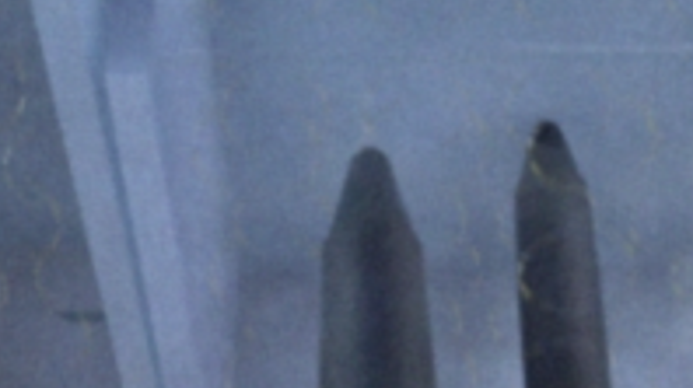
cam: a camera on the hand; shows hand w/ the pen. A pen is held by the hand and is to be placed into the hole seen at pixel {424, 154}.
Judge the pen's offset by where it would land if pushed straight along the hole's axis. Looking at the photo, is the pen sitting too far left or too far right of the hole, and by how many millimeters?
Too far left, 6 mm
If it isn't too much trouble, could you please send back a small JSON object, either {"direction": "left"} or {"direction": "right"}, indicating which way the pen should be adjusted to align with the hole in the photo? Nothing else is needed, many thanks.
{"direction": "right"}
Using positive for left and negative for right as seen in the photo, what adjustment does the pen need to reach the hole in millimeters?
-6 mm
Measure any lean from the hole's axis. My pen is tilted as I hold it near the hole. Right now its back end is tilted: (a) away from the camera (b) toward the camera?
a
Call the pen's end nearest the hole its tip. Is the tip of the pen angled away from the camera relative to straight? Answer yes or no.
no
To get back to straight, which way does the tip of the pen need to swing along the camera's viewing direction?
Away from the camera
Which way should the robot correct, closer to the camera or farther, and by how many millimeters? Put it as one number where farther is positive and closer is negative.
+3 mm
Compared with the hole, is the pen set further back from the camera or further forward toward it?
Further forward
